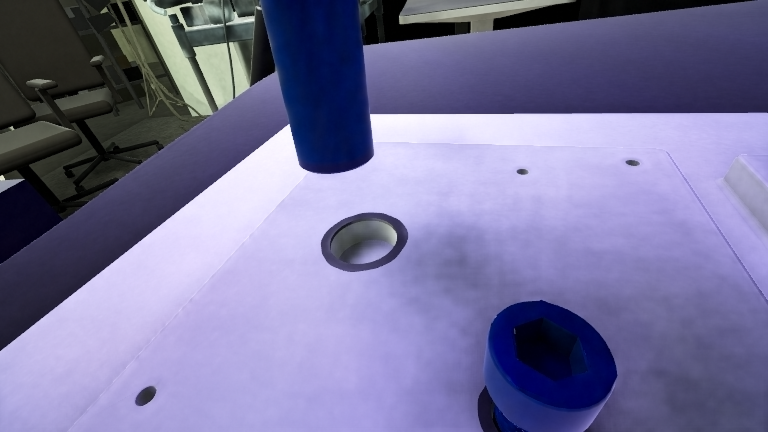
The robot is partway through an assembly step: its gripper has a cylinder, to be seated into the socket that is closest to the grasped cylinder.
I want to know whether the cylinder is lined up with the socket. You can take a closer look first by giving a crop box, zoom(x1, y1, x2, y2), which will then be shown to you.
zoom(140, 0, 490, 350)
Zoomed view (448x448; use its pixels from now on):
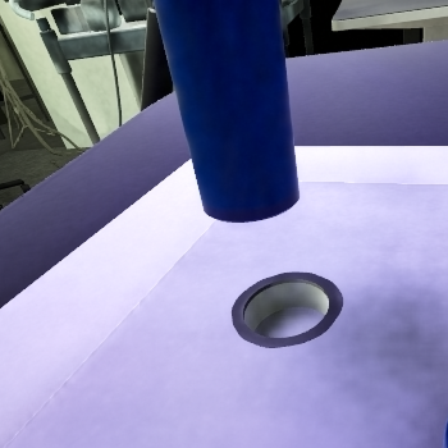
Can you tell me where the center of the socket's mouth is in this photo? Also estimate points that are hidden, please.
(285, 306)
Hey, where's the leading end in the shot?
(252, 203)
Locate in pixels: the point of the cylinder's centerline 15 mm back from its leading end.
(235, 108)
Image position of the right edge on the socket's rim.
(328, 296)
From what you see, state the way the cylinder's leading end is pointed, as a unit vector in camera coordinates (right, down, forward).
[0.09, 0.84, 0.54]
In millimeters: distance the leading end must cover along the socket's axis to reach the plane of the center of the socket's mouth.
22.5 mm
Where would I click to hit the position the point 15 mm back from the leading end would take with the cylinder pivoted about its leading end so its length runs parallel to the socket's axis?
(230, 111)
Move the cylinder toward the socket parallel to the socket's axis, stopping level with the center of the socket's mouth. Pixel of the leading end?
(276, 303)
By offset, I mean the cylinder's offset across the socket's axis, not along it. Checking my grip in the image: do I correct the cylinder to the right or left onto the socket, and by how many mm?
Right, 1.6 mm
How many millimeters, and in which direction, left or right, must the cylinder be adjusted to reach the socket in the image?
1.6 mm, right
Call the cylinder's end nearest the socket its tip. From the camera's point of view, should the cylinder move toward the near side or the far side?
Toward the near side.
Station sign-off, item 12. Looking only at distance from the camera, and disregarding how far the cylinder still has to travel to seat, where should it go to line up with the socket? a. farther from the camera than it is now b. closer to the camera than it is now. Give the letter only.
b
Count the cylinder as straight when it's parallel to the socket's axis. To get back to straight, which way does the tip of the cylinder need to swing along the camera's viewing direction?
Away from the camera
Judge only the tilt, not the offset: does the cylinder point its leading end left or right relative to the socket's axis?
Left
